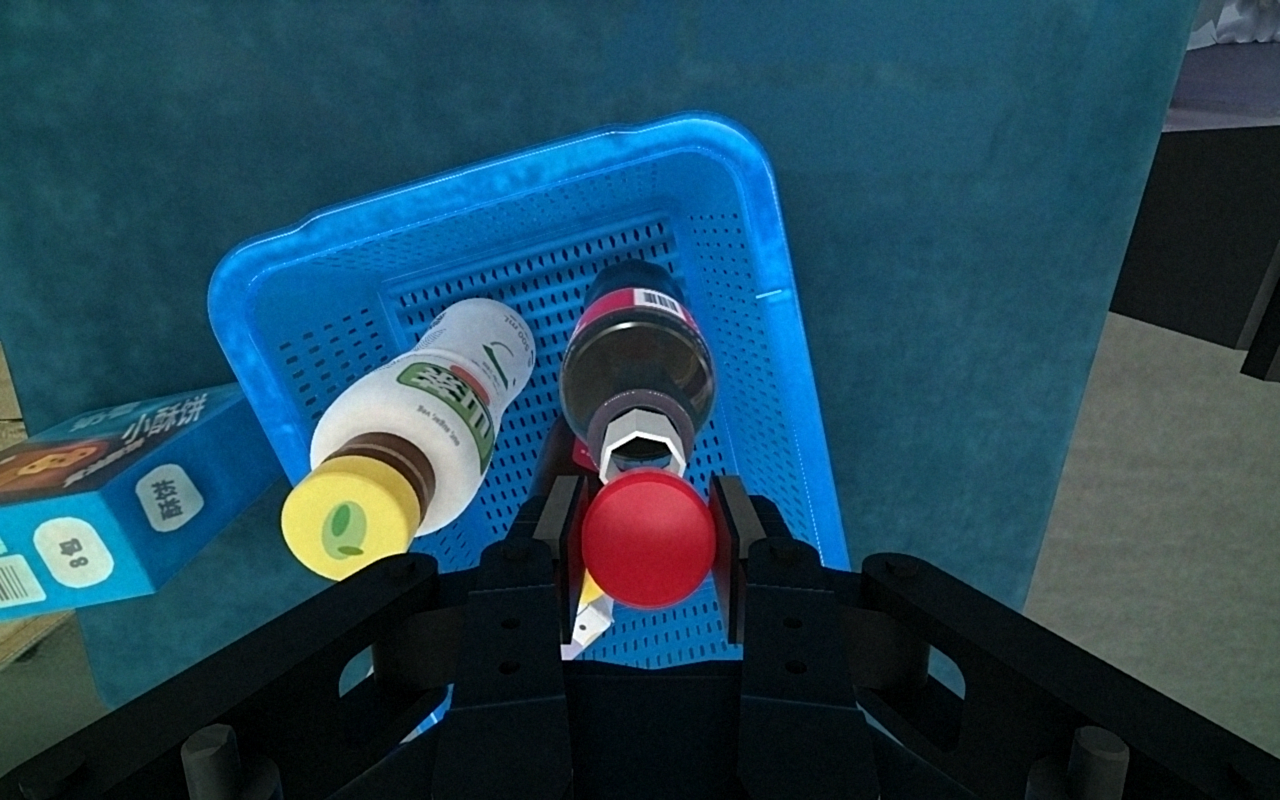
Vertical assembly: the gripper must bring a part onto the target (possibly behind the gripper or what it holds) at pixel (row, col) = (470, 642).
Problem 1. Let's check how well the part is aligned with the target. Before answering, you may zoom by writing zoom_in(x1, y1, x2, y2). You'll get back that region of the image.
zoom_in(520, 420, 810, 710)
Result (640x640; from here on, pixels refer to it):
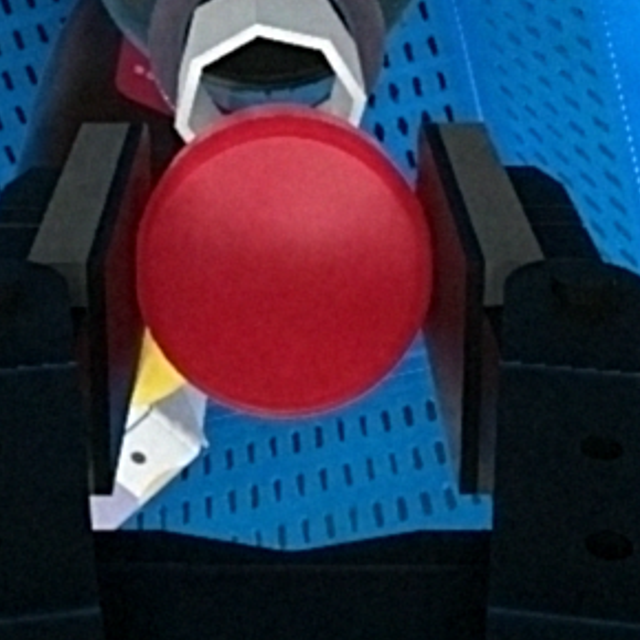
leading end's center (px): [282, 237]
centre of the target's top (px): [270, 112]
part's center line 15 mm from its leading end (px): [283, 260]
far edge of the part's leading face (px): [289, 372]
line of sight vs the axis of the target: 25.9°
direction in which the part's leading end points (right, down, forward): [0.00, 0.04, 1.00]

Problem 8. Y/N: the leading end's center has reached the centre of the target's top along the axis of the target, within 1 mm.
no
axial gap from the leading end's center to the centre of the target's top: 26.7 mm
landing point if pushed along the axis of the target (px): [275, 131]

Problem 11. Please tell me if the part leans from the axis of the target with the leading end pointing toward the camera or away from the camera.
away

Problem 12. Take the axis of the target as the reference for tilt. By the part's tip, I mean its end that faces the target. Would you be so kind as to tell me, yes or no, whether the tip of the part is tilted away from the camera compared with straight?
Yes

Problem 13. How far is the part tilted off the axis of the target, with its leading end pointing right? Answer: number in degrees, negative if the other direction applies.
0.0

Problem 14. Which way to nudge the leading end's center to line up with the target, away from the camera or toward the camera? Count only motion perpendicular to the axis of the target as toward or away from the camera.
toward

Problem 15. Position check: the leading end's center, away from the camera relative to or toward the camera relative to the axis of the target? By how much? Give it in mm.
2.8 mm away
